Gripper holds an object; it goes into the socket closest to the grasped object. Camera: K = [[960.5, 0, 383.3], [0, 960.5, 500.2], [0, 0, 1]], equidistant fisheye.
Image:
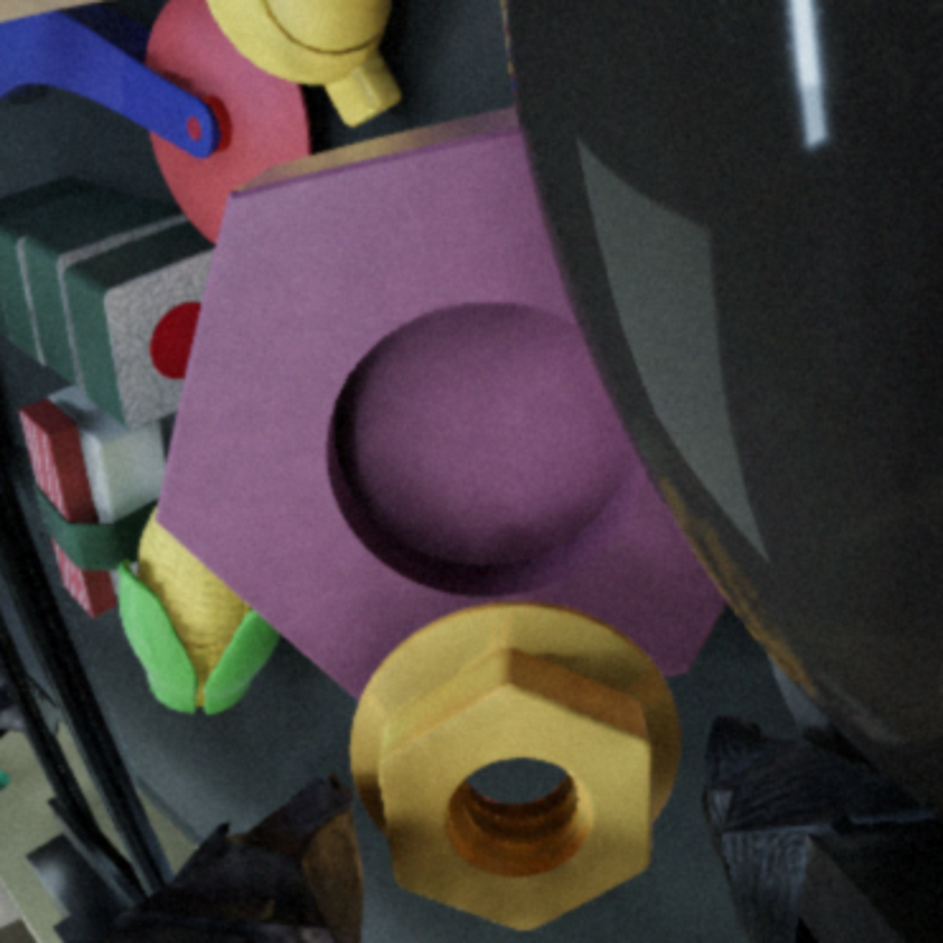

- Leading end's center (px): (515,750)
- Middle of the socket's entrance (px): (487,459)
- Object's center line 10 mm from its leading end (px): (518,802)
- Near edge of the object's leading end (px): (505,598)
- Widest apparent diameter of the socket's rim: 321 px
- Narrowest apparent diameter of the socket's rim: 293 px
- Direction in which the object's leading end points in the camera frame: [0.10, -0.27, 0.96]
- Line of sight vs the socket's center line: 24.0 degrees
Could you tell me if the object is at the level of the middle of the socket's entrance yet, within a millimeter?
No
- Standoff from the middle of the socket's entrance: 23 mm
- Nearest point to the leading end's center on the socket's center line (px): (495,559)
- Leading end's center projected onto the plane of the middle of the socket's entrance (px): (507,630)
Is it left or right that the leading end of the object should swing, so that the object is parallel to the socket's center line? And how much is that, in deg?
0.5 degrees left
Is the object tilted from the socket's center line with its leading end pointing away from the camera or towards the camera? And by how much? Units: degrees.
10.8 degrees away
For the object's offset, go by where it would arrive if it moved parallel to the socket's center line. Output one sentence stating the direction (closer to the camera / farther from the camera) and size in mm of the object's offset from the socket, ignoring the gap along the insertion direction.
The object is 23 mm farther from the camera.
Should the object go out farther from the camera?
No
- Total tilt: 10.9 degrees
